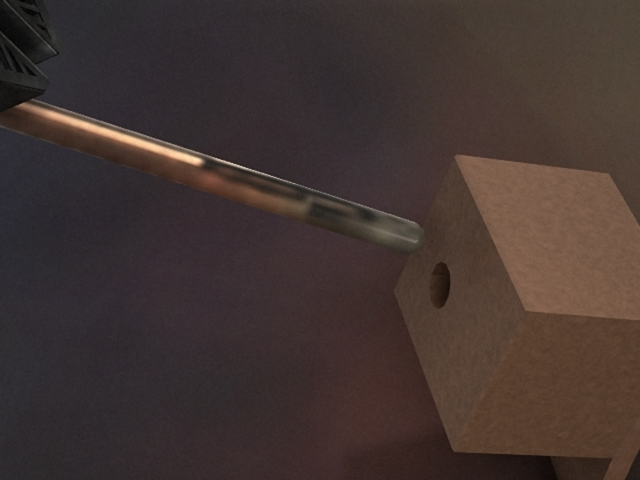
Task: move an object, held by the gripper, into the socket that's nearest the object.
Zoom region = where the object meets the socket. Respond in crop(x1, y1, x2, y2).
crop(280, 110, 550, 380)
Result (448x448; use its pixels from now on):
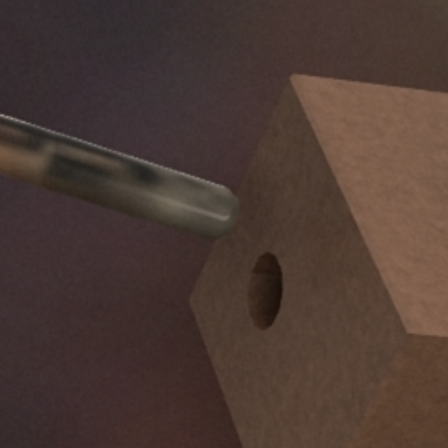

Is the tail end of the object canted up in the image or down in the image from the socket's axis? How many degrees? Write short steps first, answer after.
Leading end at (230,218)
20 mm back along its center line: (94,174)
If it were straight, that would be at (94,204)
The difference has a component of 30.1 px up in the image
At about 7.53 px/mm, that's 30.1 / 7.53 = 4.0 mm
Its tail end leans asin(4.0 / 20) = 12° that way, so its leading end points down in the image
Answer: up, 12°

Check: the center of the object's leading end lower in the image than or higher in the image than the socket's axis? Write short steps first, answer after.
Leading end at (230,218), socket at (265,291)
Gap along the axis ≈ 9.3 mm
Pushed straight in, it lands at (292,224)
Its miss has a component of 69.0 px up in the image
Scale that way ≈ 7.24 px/mm
Offset = 69.0 / 7.24 = 9.5 mm
Answer: higher

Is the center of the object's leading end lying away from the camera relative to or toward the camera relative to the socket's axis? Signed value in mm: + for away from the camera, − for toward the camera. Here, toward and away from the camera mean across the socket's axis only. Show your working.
Leading end at (230,218), socket at (265,291)
Gap along the axis ≈ 9.3 mm
Pushed straight in, it lands at (292,224)
Its miss has a component of 21.0 px toward the camera
Scale that way ≈ 3.2 px/mm
Offset = 21.0 / 3.2 = 6.6 mm
Answer: -6.6

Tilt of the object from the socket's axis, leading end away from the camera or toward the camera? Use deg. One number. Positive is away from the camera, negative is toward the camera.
-6

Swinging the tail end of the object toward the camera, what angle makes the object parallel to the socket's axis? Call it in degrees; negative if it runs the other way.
+6
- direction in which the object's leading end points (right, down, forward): [0.93, 0.29, 0.25]
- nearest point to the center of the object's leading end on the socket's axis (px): (204,285)
